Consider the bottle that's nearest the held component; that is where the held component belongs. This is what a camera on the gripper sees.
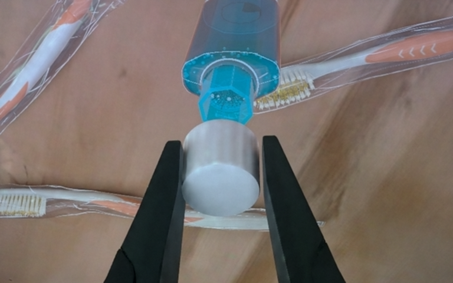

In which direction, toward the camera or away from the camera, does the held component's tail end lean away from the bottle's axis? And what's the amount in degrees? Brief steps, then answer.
Leading end at (221, 147)
10 mm back along its center line: (220, 171)
If it were straight, that would be at (218, 168)
The difference has a component of 2.6 px away from the camera
At about 2.69 px/mm, that's 2.6 / 2.69 = 1.0 mm
Its tail end leans asin(1.0 / 10) = 6° that way, so its leading end points toward the camera
Final answer: 6° away
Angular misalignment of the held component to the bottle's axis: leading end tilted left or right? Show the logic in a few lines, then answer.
Leading end at (221, 147)
10 mm back along its center line: (220, 171)
If it were straight, that would be at (218, 168)
The difference has a component of 3.3 px right
At about 3.47 px/mm, that's 3.3 / 3.47 = 1.0 mm
Its tail end leans asin(1.0 / 10) = 6° that way, so its leading end points left
Final answer: left
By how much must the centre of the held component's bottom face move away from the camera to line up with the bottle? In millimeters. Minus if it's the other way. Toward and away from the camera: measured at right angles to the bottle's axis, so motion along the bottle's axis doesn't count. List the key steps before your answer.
Leading end at (221, 147), bottle at (225, 109)
Gap along the axis ≈ 14.7 mm
Pushed straight on, it lands at (225, 121)
Its miss has a component of 11.9 px away from the camera
Scale that way ≈ 2.58 px/mm
Offset = 11.9 / 2.58 = 4.6 mm
Final answer: -4.6
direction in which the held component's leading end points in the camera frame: [0.00, -0.67, 0.74]
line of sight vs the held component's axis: 43°
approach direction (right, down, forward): [0.08, -0.58, 0.81]
